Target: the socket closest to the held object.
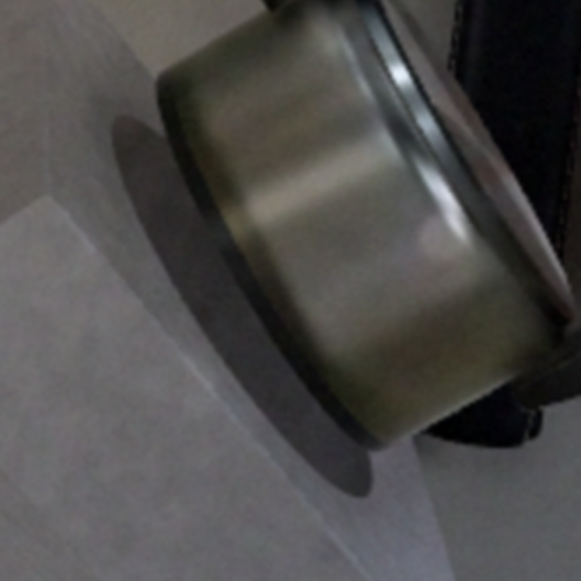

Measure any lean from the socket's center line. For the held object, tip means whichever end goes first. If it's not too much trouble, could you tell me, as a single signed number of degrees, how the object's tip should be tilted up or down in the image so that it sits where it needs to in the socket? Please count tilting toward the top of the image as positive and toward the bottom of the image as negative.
-4°

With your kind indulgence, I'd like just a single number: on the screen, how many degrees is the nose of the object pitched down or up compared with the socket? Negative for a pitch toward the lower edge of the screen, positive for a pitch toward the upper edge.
+4°

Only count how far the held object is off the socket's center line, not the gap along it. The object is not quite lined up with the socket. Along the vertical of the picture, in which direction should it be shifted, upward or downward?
Downward
